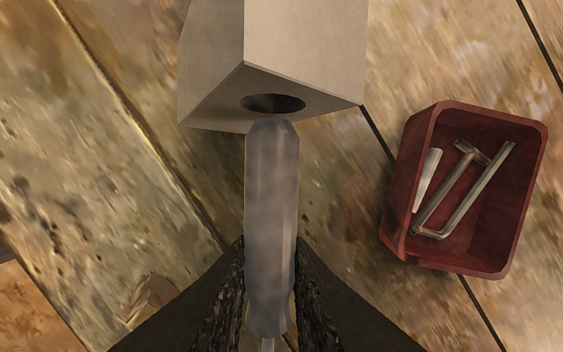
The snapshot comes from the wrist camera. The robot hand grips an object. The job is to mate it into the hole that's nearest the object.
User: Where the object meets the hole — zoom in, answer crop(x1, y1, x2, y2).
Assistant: crop(180, 50, 430, 300)
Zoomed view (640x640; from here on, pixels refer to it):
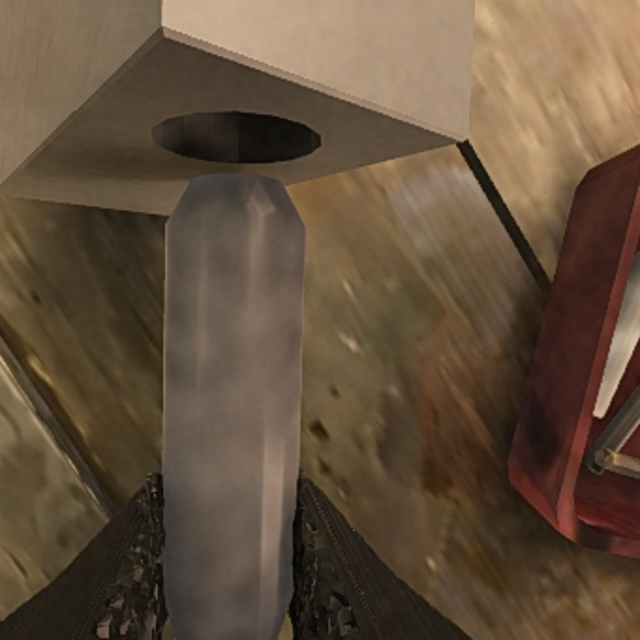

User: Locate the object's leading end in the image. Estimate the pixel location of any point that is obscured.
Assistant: (237, 178)

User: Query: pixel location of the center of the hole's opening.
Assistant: (236, 142)

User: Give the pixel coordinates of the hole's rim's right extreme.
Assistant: (321, 145)

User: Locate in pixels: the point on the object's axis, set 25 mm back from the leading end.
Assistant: (234, 325)

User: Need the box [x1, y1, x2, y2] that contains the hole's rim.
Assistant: [151, 111, 321, 163]

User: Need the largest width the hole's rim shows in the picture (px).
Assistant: 170

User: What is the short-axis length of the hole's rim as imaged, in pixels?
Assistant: 51

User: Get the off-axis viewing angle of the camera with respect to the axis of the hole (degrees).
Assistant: 74

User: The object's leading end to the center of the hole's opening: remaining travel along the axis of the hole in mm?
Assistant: 3.0 mm

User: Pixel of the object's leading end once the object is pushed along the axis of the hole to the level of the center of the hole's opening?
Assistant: (237, 160)

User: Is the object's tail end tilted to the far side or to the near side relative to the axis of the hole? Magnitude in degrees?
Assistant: 0°

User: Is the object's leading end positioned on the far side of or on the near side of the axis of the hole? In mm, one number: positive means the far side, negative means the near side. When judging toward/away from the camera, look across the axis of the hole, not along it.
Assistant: 10.5

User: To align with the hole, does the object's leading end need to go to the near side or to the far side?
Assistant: Near side
